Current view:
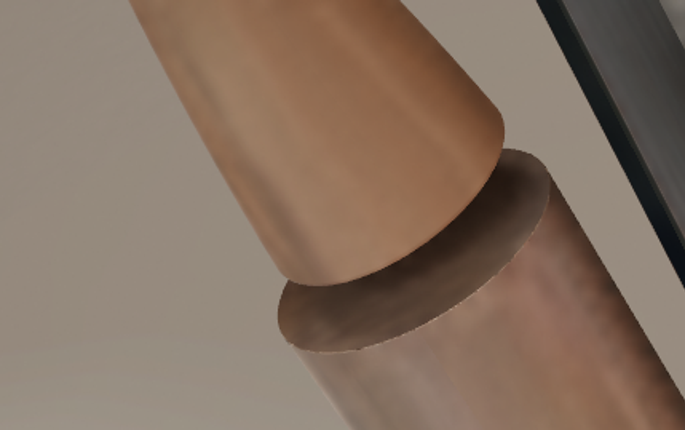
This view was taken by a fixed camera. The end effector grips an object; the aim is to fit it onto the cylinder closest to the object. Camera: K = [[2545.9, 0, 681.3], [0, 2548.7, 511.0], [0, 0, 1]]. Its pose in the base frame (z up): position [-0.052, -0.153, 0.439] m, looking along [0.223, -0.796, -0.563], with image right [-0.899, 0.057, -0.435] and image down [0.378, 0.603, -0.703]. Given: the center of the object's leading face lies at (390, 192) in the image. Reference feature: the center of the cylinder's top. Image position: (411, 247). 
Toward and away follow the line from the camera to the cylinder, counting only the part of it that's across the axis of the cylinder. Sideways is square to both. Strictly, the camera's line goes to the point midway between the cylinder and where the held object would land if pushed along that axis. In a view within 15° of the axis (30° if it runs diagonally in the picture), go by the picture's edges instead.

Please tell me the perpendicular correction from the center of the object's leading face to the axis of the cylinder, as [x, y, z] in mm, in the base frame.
[1.7, -1.8, 0.0]
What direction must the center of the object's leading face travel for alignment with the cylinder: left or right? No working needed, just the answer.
left
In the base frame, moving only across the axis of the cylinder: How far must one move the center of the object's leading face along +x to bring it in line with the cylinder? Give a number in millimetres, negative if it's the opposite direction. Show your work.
Move right ≈ -1.1 mm, along [-0.95, -0.30, 0.00]
Move to the far side ≈ 2.3 mm, along [0.30, -0.95, 0.00]
x: -1.1 × -0.95 + 2.3 × 0.3 = 1.7 mm
Answer: 1.7
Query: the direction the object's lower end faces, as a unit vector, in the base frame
[-0.04, -0.05, -1.00]
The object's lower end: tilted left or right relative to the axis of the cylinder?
right
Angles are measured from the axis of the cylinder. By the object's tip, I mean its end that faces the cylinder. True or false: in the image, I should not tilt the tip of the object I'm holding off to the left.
False
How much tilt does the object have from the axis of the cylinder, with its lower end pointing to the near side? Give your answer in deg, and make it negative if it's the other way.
-2
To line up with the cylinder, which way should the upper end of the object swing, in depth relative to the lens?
Away from the lens
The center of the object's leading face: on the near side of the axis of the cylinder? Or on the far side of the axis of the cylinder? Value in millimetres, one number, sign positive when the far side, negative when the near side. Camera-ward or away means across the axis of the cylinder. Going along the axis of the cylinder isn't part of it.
-2.3
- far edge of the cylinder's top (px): (375, 191)
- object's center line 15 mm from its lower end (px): (296, 64)
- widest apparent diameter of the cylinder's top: 312 px
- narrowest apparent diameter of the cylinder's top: 139 px
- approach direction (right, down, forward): [0.44, 0.70, 0.56]
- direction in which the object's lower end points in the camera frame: [0.47, 0.66, 0.59]
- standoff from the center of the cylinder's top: 6.8 mm
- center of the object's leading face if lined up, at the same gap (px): (374, 189)
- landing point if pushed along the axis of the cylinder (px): (427, 250)
